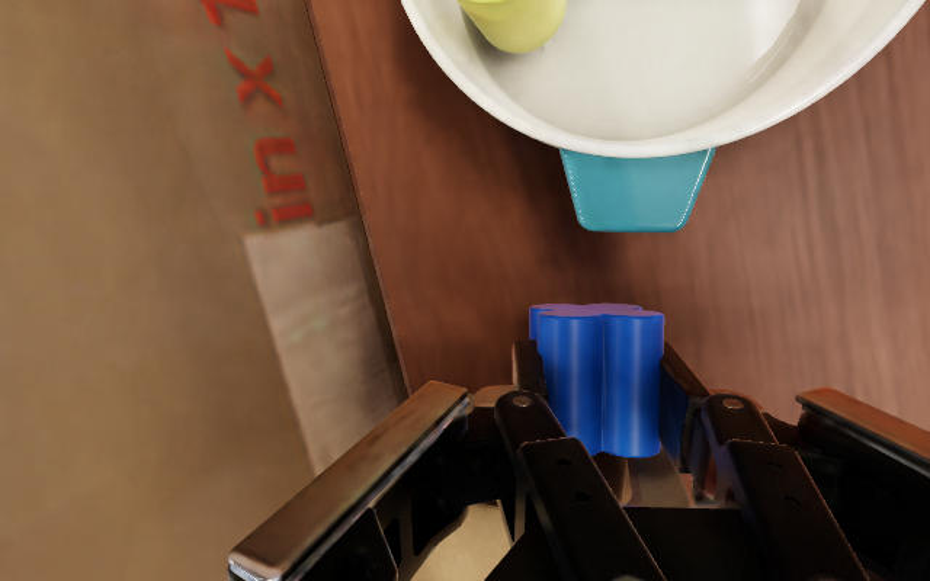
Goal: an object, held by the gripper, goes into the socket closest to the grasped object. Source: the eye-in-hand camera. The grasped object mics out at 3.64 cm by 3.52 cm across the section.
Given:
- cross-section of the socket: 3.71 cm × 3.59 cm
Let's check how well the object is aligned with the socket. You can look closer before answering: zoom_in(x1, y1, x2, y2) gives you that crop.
zoom_in(500, 280, 780, 560)
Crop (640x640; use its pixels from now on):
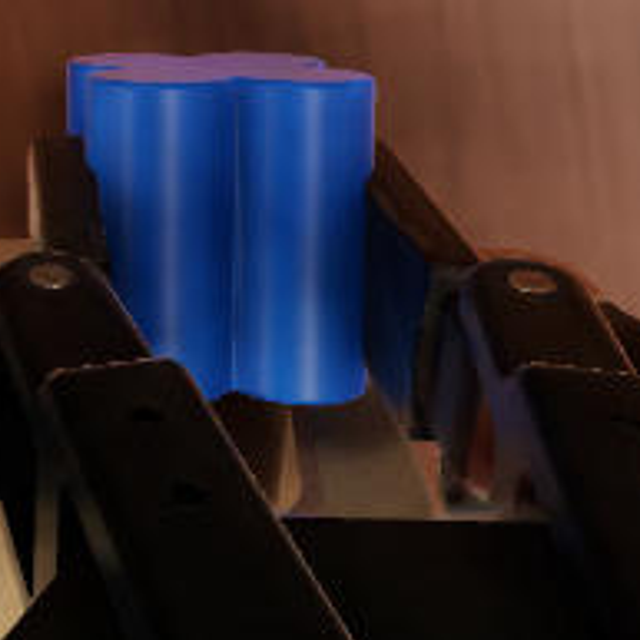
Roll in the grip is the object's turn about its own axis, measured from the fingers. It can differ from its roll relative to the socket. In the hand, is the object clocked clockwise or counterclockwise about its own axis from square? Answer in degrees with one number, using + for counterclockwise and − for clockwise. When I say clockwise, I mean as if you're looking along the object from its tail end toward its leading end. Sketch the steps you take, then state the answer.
Across its leading end, its midline runs from [73, 360] to [338, 356]
Square in the fingers, that would run from [72, 356] to [343, 361]
So it's rolled about 5° counterclockwise
Answer: 5
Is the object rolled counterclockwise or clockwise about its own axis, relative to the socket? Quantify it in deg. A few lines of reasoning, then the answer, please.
Across its leading end, its midline runs from [73, 360] to [338, 356]
Matched to the socket, that would run from [72, 349] to [347, 368]
So it's rolled about 14° counterclockwise
Answer: counterclockwise, 14°
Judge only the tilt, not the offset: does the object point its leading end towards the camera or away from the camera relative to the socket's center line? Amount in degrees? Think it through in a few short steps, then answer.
If it were straight, the object would be seen about 63° from end-on
It's seen about 71° from end-on
Its tail end leans 71 - 63 = 8° away from the camera, so its leading end points towards the camera
Answer: towards, 8°
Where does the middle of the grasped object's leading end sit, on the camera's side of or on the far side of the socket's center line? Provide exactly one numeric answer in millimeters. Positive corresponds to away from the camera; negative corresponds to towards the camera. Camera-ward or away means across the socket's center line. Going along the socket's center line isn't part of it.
5.6
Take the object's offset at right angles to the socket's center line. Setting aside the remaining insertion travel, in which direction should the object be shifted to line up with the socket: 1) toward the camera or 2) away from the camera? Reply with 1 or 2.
1
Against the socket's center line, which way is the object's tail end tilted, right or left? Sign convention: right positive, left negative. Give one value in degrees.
-5
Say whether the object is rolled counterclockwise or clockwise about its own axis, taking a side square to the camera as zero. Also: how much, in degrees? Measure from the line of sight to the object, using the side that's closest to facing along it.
counterclockwise, 16°
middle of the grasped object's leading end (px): [206, 358]
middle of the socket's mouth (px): [152, 425]
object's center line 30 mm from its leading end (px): [210, 139]
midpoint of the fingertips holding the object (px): [201, 203]
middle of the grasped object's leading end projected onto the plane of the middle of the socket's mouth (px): [200, 411]
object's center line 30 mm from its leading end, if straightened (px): [231, 148]
